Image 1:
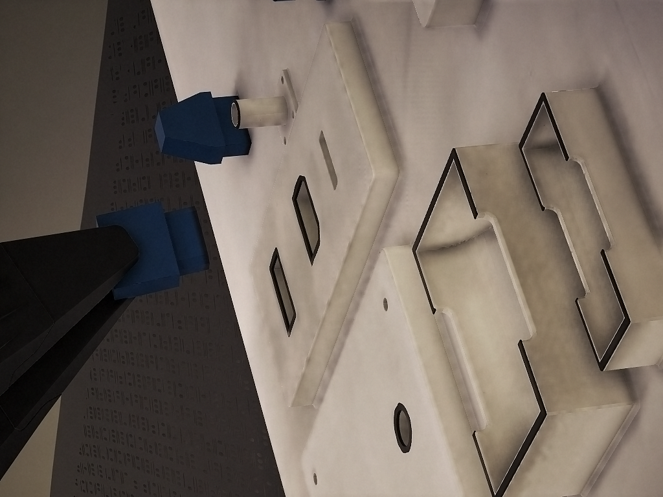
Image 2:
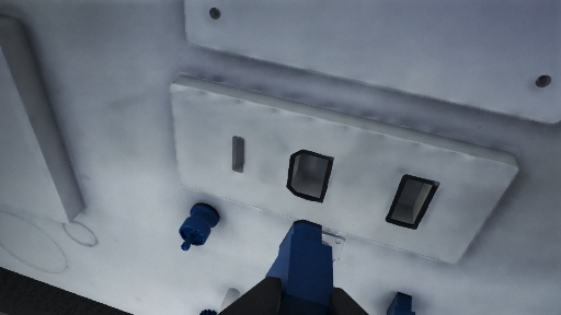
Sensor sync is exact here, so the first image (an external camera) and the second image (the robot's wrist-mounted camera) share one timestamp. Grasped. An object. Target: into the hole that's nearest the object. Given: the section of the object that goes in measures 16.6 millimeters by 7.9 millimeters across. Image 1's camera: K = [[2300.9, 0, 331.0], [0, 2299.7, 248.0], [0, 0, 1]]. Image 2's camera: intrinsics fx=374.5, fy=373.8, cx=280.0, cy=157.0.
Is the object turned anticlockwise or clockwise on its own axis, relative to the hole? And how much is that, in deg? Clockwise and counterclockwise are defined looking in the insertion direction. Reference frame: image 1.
Clockwise, 15°

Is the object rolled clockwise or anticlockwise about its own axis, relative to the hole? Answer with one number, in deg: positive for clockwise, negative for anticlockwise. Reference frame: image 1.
+15

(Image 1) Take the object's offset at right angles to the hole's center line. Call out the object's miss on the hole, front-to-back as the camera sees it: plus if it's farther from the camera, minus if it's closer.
+2.8 mm

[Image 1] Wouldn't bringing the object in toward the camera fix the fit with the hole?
Yes

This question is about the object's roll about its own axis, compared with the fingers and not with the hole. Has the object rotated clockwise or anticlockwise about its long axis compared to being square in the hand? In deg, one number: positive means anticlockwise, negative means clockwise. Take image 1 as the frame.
-15

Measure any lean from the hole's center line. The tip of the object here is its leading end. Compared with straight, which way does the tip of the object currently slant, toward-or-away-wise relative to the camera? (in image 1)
Toward the camera

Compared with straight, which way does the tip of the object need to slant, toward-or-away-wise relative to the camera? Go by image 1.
Away from the camera

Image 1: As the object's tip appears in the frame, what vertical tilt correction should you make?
Tip tilted down

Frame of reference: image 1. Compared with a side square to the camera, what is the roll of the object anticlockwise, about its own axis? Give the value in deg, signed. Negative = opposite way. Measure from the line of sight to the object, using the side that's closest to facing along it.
+17
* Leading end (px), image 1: (201, 236)
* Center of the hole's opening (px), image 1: (306, 216)
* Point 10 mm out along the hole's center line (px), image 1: (271, 220)
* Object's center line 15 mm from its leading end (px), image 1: (147, 249)
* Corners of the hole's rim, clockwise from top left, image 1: (302, 174), (320, 233), (311, 258), (293, 199)
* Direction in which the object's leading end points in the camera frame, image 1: [0.96, -0.23, 0.15]
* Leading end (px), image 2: (298, 238)
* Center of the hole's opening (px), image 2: (308, 176)
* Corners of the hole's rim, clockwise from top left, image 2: (295, 151), (328, 159), (319, 199), (289, 191)
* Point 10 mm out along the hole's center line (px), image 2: (301, 194)
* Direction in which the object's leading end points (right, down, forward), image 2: [0.08, -0.61, 0.79]
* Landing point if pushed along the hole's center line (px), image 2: (318, 177)
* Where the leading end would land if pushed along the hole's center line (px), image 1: (304, 226)

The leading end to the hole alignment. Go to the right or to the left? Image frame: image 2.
Left

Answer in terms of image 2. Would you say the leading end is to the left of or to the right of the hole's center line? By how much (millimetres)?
Right, 3.6 mm
